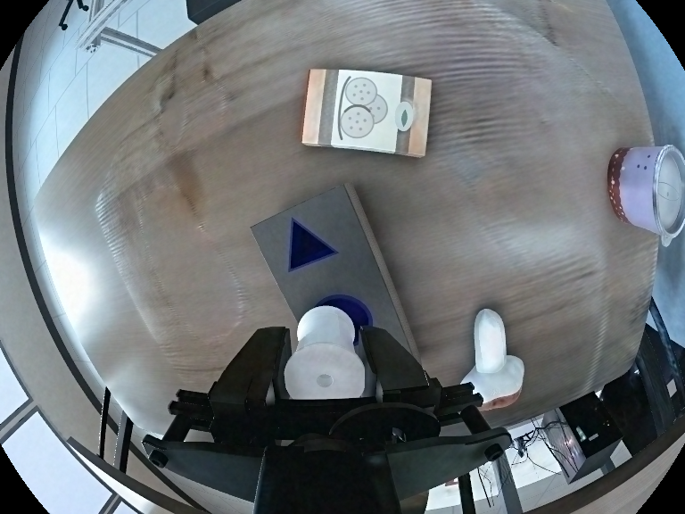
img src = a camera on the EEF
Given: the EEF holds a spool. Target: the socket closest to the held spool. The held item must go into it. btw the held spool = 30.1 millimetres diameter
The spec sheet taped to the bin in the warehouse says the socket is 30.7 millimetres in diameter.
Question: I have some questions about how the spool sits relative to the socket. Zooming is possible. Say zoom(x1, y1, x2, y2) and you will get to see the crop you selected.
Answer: zoom(230, 270, 420, 460)
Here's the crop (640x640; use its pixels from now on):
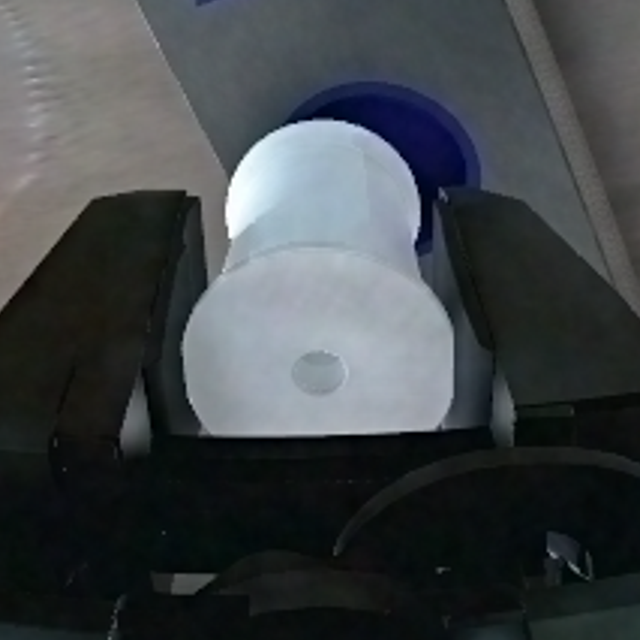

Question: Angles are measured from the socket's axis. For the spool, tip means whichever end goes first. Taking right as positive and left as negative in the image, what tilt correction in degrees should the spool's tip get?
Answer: 7°

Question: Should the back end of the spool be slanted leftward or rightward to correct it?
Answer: It should be slanted leftward.

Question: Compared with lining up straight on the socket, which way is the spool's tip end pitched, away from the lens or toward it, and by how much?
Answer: Away from the lens, 14°

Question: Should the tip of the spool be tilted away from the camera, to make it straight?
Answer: No
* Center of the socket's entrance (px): x=375, y=177
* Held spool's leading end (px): x=323, y=210
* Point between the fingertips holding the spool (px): x=318, y=261
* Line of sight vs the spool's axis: 21 degrees
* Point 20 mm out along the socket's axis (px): x=357, y=245
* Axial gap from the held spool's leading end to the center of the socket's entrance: 11.9 mm
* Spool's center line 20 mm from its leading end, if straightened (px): x=297, y=288
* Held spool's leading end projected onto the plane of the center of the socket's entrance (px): x=336, y=172
